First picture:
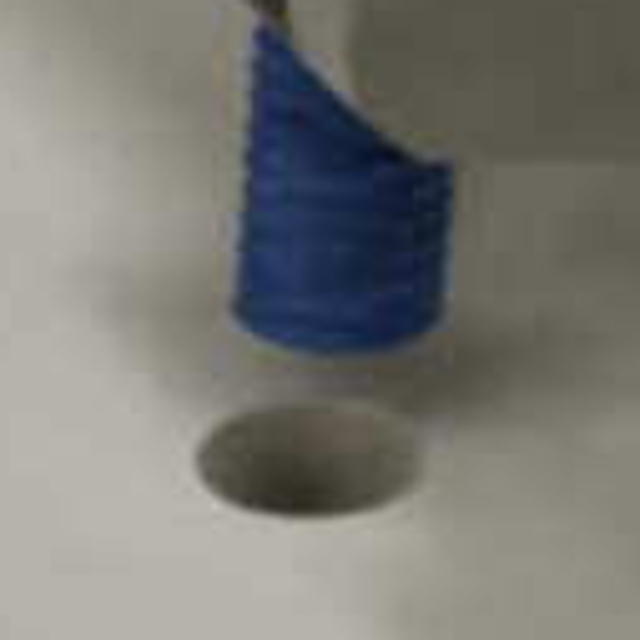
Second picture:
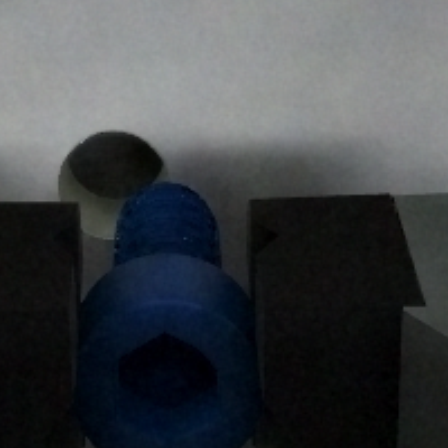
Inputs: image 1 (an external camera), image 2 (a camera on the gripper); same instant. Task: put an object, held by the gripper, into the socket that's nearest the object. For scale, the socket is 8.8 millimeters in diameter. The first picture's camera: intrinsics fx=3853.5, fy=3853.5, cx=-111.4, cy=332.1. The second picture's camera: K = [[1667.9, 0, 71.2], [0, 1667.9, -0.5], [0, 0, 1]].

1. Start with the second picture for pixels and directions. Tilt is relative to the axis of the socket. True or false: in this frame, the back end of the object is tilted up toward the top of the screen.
False
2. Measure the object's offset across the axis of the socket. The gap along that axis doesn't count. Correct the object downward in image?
No
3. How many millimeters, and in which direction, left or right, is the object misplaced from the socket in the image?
4.4 mm, right
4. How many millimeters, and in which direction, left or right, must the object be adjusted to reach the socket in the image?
4.4 mm, left
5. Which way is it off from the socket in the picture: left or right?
Right
